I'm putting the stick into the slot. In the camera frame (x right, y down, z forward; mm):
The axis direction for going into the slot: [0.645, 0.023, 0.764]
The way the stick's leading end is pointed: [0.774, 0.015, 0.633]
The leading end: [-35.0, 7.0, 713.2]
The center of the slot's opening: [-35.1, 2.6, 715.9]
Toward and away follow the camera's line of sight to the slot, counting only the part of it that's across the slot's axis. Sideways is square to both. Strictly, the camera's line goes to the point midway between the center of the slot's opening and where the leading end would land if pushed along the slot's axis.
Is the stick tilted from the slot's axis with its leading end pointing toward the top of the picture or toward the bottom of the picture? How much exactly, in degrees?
1 degree up

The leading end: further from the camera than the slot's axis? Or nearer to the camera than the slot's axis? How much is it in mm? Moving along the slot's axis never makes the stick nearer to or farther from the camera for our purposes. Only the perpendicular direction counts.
1.9 mm nearer

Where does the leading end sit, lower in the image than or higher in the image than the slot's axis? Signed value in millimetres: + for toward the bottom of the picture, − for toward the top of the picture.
4.4

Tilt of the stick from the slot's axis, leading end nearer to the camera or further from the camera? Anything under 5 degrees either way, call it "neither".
Nearer
